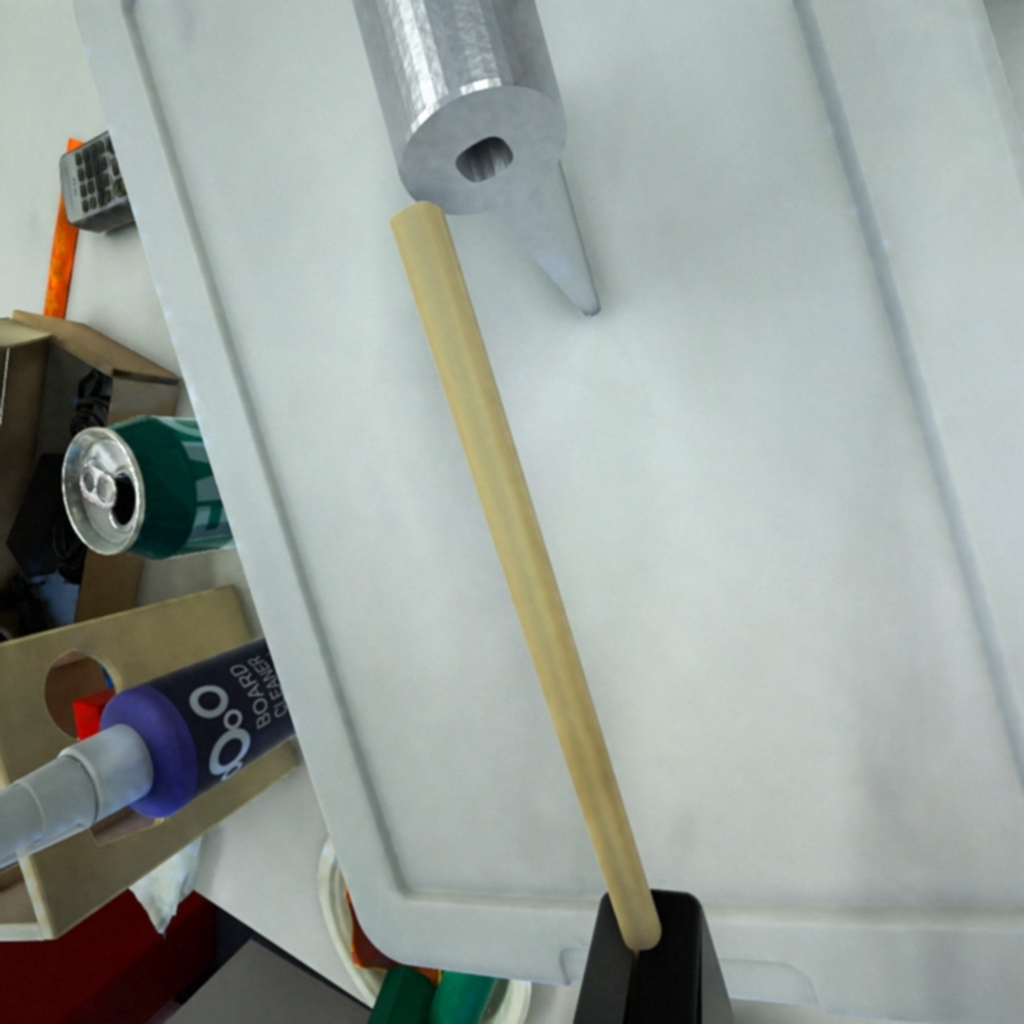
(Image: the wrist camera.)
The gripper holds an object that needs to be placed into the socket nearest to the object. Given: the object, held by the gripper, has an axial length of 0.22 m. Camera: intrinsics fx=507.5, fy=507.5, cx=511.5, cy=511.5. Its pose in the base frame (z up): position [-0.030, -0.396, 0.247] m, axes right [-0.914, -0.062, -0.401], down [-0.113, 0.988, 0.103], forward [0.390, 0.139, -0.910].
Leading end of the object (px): (416, 214)
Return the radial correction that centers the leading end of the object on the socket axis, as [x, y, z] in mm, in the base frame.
[-6.0, -2.3, -6.9]
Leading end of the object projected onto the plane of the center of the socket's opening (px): (400, 158)
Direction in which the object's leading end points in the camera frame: [-0.30, -0.94, -0.15]
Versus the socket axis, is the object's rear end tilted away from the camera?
Yes
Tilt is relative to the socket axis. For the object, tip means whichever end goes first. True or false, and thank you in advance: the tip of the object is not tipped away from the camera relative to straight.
True
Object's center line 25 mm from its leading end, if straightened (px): (479, 448)
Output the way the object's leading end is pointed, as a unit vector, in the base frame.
[0.32, -0.93, 0.16]
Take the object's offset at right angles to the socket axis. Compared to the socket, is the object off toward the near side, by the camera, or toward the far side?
Toward the near side, 4.1 mm.
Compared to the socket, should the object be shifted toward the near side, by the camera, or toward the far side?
Toward the far side, 4.1 mm.
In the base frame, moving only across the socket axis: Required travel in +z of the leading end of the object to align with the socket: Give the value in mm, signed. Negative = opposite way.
-6.9
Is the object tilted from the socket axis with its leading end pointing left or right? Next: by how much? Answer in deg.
2° left
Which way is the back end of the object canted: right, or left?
It's canted right.
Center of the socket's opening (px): (484, 160)
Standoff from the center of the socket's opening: 6.1 mm
